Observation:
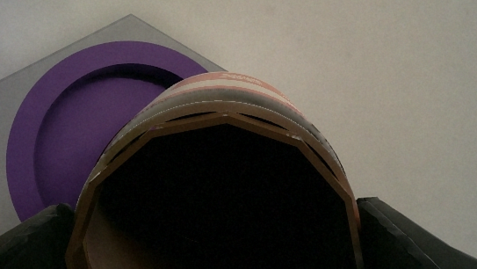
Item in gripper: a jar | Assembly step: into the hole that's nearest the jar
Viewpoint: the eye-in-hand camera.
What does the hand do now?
Tilt the jar's tail end 8.9 degrees toward the top of the picture and 24.8 degrees to the far side, pivoting on its leading end. Move the jar 11.6 mm toward the top of the picture and 23.2 mm to the near side. Then push it straight in.
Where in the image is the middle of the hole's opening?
[136, 157]
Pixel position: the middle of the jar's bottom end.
[222, 163]
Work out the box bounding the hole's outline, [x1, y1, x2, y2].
[33, 63, 227, 258]
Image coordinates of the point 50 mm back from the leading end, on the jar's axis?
[220, 201]
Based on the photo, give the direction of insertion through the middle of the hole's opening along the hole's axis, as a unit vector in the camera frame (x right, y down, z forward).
[-0.41, 0.21, 0.89]
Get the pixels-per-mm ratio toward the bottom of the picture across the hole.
2.9
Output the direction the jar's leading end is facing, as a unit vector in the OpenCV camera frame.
[-0.06, -0.07, 1.00]
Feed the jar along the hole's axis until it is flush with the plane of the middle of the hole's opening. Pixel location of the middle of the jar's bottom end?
[208, 167]
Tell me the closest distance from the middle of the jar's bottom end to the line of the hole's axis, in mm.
25.9 mm
